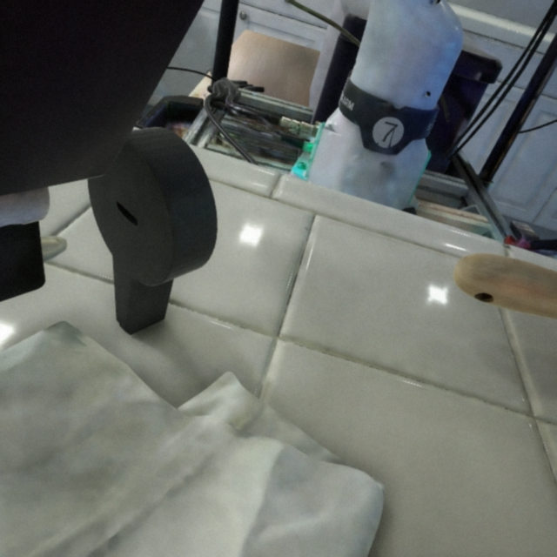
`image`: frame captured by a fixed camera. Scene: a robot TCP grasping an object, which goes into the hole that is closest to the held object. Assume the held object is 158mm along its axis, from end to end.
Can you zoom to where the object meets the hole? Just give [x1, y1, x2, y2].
[10, 160, 170, 320]
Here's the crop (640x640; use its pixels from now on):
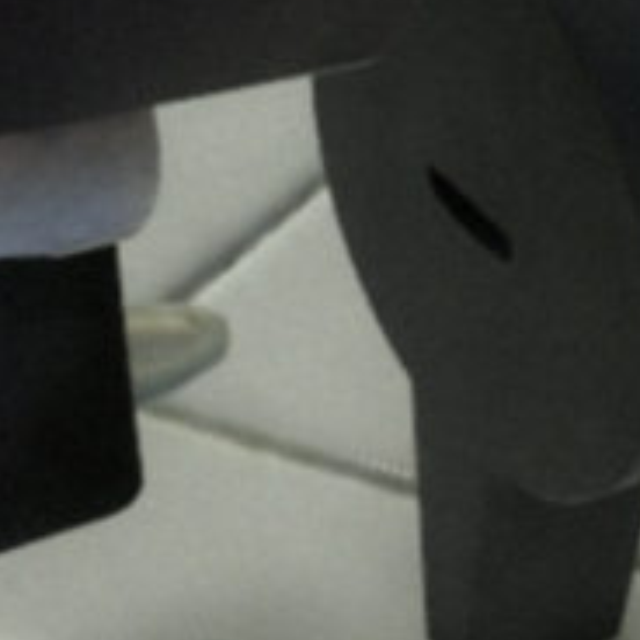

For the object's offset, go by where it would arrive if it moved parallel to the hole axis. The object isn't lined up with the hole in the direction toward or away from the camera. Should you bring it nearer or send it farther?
Nearer

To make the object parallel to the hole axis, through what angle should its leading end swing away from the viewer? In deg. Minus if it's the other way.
1.4

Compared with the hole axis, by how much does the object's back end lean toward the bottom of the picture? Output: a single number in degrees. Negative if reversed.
0.6

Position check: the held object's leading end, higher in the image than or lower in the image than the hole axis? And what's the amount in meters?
lower, 0.0032 m

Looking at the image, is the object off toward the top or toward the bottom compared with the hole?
It's off toward the bottom of the image.
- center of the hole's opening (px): [468, 215]
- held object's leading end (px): [226, 327]
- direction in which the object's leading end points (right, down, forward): [0.69, -0.35, 0.64]
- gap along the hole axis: 0.0191 m
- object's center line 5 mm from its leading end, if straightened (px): [155, 347]
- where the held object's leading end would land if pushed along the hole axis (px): [467, 258]
